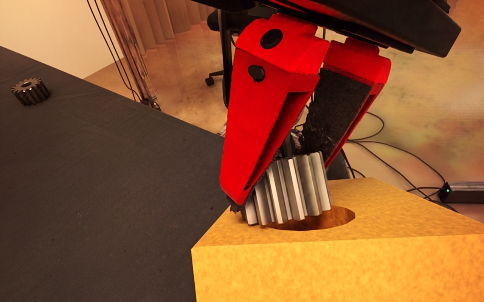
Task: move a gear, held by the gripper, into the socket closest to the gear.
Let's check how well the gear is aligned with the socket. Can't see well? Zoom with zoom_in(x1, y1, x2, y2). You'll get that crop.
zoom_in(130, 42, 390, 302)
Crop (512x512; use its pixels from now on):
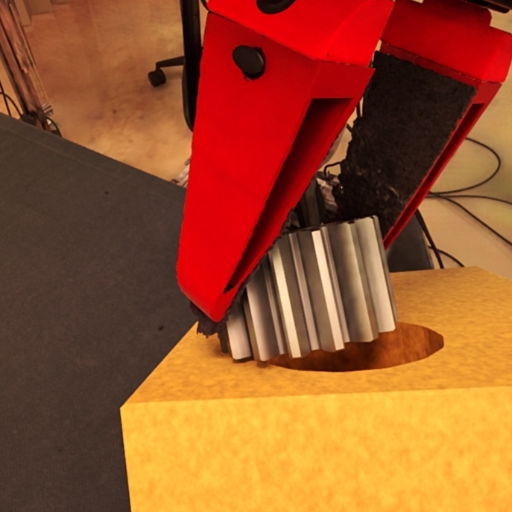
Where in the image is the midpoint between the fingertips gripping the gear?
[283, 303]
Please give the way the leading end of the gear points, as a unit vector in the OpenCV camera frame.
[0.20, 0.98, -0.04]
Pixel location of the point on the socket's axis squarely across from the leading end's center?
[342, 331]
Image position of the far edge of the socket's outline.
[339, 320]
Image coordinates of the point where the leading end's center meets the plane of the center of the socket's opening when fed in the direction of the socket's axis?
[309, 344]
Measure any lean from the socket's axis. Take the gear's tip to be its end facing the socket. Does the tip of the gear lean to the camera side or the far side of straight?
It leans to the camera side, by 2°.
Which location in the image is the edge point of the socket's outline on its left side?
[250, 347]
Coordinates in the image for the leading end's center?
[308, 334]
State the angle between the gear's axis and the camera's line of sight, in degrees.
78
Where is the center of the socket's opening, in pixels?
[343, 341]
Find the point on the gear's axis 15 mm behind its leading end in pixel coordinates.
[296, 273]
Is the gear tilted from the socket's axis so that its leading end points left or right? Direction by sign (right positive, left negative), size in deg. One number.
6
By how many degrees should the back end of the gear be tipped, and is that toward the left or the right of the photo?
6°, toward the right.
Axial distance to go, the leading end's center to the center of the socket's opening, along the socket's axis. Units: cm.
0.24 cm
